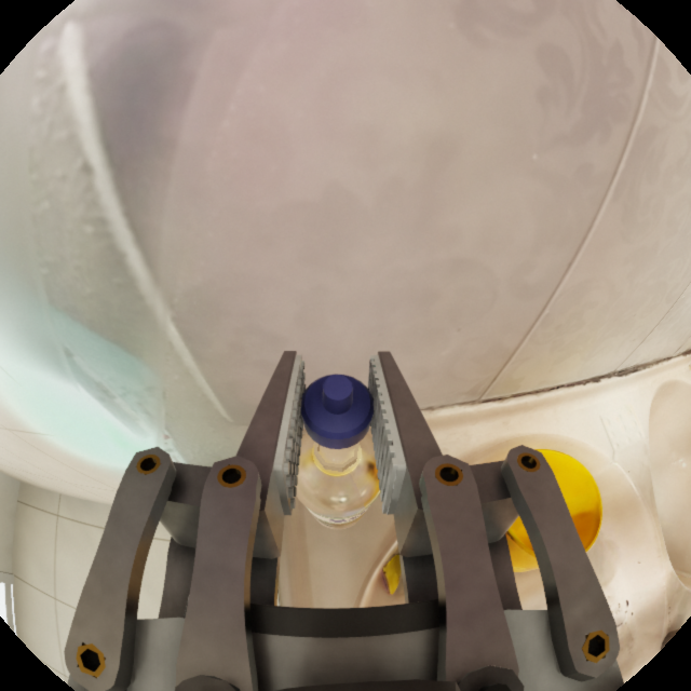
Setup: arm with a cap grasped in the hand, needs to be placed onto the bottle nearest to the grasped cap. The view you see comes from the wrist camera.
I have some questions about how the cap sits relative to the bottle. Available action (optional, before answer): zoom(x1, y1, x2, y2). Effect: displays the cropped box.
zoom(270, 360, 400, 490)
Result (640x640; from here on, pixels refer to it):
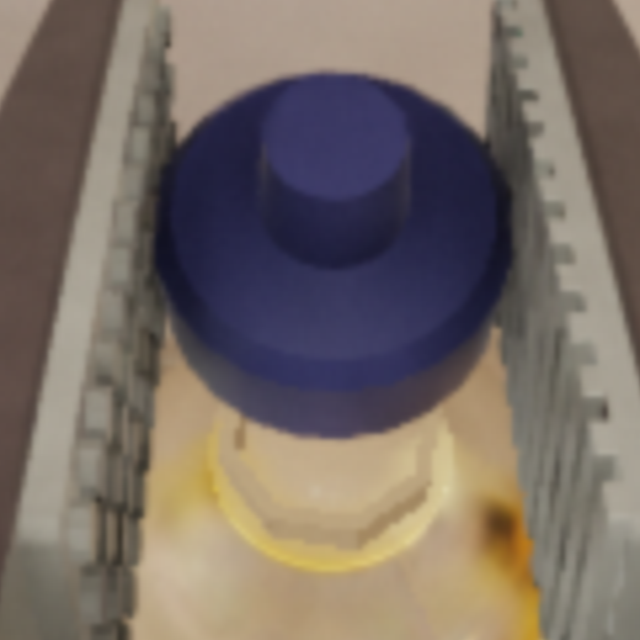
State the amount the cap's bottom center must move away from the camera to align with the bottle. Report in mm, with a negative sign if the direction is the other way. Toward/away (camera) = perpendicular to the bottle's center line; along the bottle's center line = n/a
-3.7
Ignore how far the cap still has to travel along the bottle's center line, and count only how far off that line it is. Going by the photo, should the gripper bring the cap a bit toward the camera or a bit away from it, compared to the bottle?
A bit toward the camera, 3.7 mm.
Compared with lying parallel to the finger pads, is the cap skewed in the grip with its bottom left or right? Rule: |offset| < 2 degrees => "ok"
ok
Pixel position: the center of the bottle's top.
(330, 425)
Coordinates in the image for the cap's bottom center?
(332, 282)
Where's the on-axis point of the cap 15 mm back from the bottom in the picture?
(334, 188)
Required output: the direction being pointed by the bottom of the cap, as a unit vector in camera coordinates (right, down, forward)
[-0.03, 0.62, 0.79]
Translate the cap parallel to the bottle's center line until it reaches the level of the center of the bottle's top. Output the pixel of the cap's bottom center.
(333, 386)
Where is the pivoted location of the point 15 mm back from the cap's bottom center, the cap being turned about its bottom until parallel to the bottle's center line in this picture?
(331, 188)
